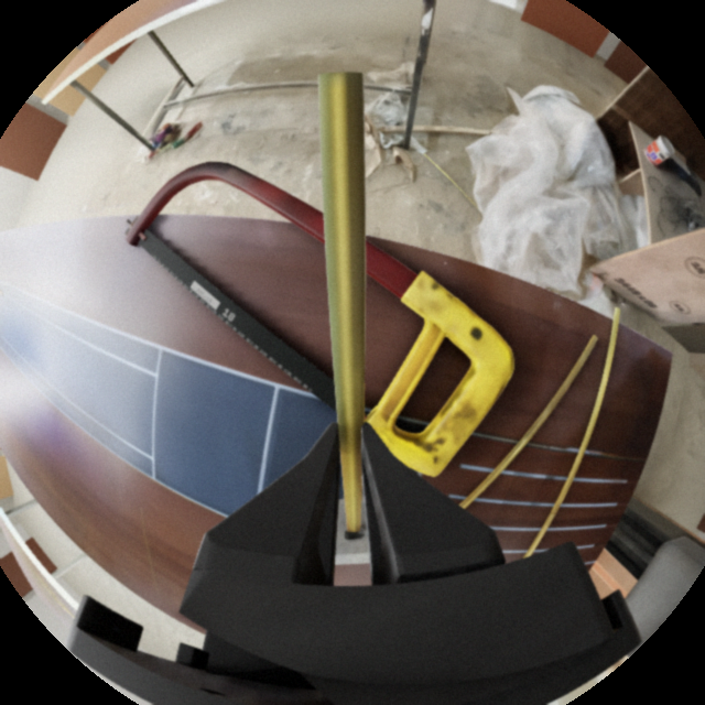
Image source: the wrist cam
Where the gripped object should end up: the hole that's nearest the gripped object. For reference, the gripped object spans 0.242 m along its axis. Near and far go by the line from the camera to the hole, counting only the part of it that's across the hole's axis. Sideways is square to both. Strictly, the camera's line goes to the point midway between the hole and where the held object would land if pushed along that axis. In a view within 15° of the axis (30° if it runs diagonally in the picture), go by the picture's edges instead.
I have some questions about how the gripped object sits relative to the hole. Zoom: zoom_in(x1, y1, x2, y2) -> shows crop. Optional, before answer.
zoom_in(300, 450, 420, 570)
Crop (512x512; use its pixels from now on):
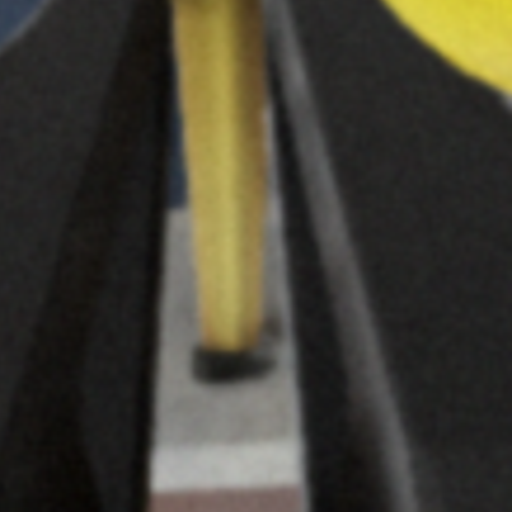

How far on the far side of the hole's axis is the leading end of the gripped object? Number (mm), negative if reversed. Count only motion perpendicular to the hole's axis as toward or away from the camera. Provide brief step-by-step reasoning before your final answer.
Leading end at (231, 338), hole at (233, 358)
Gap along the axis ≈ 1.9 mm
Pushed straight in, it lands at (233, 343)
Its miss has a component of 14.1 px to the far side
Scale that way ≈ 4.61 px/mm
Offset = 14.1 / 4.61 = 3.1 mm
Final answer: 3.1

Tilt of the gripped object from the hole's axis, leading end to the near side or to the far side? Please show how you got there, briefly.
Leading end at (231, 338)
50 mm back along its center line: (227, 234)
If it were straight, that would be at (155, 181)
The difference has a component of 68.7 px to the near side
At about 5.26 px/mm, that's 68.7 / 5.26 = 13.1 mm
Its back end leans asin(13.1 / 50) = 15° that way, so its leading end points to the far side
Final answer: Far side

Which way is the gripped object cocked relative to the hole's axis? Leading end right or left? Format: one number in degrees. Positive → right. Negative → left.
-7
